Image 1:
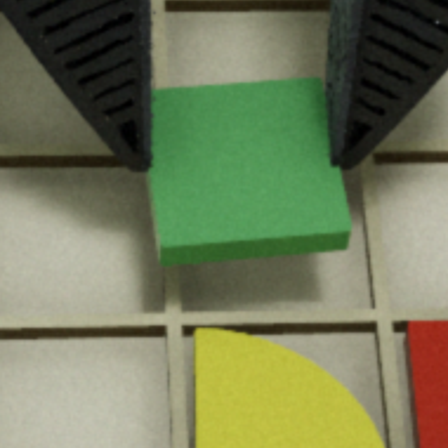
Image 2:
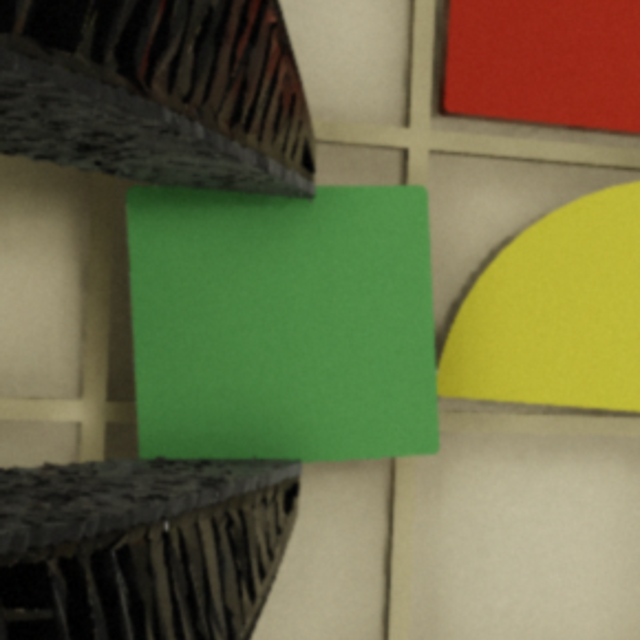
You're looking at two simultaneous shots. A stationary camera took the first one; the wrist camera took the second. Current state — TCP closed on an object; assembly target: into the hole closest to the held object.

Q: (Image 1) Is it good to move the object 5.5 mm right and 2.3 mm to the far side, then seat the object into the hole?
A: Not yet. Twist the object 5.0° clockwise, as seen from its back end. Then make that move, and slide it straight in.
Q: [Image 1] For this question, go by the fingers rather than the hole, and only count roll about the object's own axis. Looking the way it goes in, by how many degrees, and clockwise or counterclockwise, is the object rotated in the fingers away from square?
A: It's rotated 5.3° counterclockwise away from square.
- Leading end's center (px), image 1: (240, 179)
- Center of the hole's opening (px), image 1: (272, 230)
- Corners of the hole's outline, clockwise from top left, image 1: (171, 153), (359, 151), (376, 310), (180, 313)
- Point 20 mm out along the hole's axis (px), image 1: (284, 150)
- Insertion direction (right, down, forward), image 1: [-0.08, 0.54, 0.84]
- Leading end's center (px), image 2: (283, 325)
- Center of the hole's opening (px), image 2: (262, 270)
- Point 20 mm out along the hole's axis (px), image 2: (276, 263)
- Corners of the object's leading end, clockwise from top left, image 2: (124, 190), (420, 189), (432, 451), (139, 470)
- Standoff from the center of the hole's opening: 14.9 mm
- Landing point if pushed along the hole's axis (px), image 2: (272, 326)
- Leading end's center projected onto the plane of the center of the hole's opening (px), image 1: (233, 238)
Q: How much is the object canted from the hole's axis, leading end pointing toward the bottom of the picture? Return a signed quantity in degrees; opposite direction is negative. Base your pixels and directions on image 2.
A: 0.0
